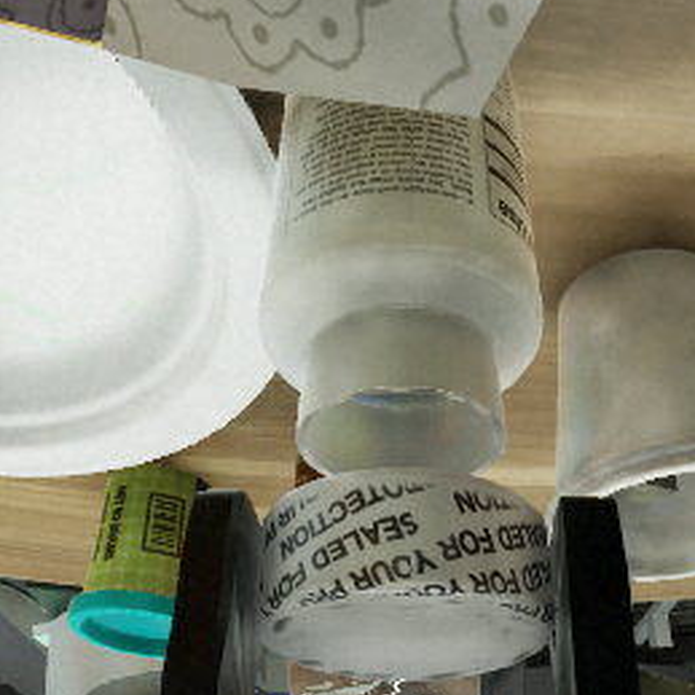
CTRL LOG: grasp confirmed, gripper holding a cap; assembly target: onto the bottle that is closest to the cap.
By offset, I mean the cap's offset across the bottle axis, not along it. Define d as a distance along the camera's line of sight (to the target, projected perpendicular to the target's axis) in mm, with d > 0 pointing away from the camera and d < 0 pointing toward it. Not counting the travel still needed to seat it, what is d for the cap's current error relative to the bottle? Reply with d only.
-2
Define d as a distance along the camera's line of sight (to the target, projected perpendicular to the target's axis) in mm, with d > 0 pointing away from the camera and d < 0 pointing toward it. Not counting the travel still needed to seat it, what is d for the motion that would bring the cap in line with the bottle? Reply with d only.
2
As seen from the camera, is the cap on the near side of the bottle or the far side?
near
